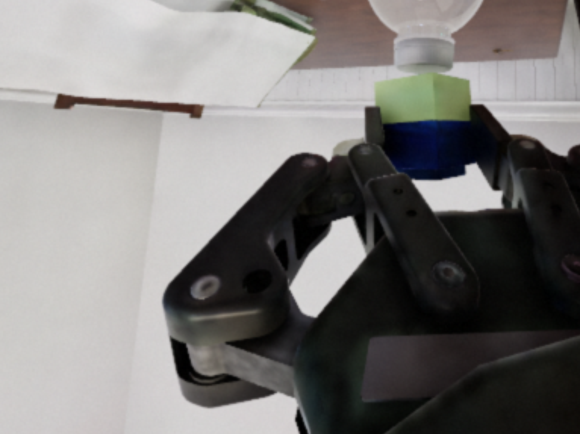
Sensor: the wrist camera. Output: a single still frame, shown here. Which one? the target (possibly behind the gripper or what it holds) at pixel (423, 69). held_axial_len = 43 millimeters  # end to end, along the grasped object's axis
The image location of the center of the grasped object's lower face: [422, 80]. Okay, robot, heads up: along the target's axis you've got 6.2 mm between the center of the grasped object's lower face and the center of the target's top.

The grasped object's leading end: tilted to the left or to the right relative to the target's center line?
Left
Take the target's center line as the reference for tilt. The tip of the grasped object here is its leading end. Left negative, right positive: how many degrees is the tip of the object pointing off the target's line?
-4°
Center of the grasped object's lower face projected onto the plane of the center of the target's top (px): [422, 67]
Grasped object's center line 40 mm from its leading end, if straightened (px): [420, 169]
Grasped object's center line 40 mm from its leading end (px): [427, 169]
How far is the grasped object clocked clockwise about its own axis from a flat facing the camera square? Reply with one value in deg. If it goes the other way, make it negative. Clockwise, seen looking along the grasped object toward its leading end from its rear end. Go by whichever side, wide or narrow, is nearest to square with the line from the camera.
-34
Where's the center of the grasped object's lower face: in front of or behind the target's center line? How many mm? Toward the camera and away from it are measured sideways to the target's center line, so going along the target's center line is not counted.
Unclear from this view: probably between 7.0 mm in front and 10.0 mm behind. A closer look or another angle would help.
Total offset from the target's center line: 4.7 mm
